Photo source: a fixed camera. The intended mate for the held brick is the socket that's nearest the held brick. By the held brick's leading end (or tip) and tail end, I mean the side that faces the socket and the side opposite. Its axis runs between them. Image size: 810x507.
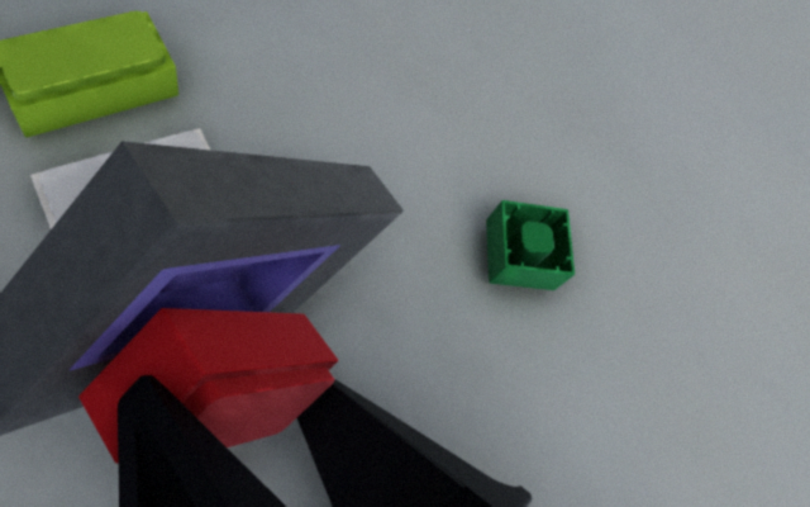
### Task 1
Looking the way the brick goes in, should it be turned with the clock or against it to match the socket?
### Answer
Against it
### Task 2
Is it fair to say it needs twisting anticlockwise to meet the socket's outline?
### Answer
Yes
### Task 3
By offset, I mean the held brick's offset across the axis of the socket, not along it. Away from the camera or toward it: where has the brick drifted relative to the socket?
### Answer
Away from it
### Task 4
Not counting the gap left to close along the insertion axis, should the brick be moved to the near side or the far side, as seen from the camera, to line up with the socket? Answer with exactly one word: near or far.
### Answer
near
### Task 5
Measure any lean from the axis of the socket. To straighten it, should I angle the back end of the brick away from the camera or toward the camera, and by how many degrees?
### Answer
Away from the camera, 9 degrees
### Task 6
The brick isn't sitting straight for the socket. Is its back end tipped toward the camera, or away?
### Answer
Toward
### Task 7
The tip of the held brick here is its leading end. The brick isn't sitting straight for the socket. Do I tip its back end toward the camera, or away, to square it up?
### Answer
Away
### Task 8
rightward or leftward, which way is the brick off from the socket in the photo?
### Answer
leftward
